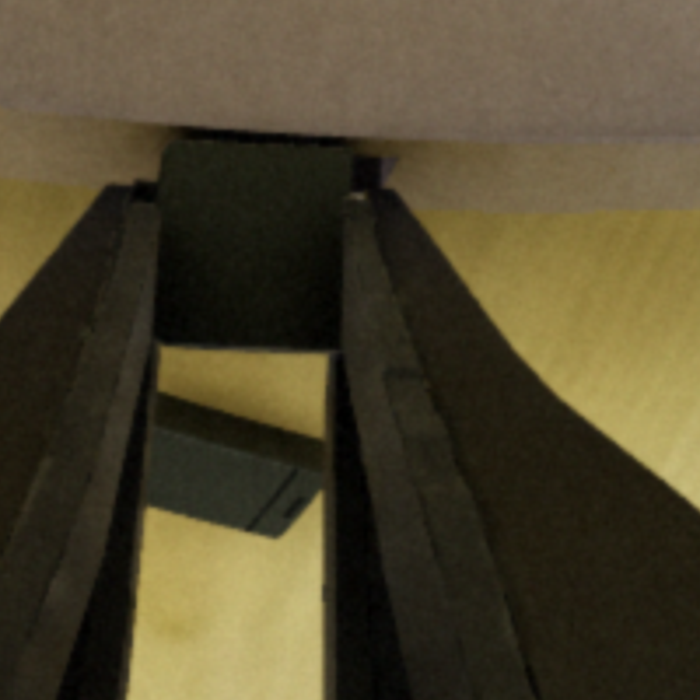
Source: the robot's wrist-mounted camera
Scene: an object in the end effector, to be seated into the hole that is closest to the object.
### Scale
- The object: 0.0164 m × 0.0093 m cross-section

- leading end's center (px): [255, 154]
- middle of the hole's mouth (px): [292, 172]
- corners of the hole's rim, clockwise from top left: [194, 144], [398, 157], [380, 194], [194, 183]
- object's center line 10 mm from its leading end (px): [250, 264]
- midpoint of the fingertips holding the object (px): [249, 239]
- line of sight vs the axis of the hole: 71°
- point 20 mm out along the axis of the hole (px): [280, 379]
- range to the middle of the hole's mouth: 10.5 cm
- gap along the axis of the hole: 1 mm
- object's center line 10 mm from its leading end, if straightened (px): [248, 261]
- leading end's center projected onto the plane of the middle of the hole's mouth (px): [256, 146]
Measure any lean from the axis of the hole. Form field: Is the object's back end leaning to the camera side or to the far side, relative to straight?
The back end leans 6° to the far side.
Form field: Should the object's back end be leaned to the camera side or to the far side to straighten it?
The back end should be leaned 6° to the camera side.
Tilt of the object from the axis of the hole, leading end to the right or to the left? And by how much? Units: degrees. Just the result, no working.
1° left
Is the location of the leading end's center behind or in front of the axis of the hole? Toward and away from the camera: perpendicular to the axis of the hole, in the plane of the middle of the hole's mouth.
in front
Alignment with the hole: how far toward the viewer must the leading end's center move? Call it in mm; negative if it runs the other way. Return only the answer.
-6
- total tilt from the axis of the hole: 6°
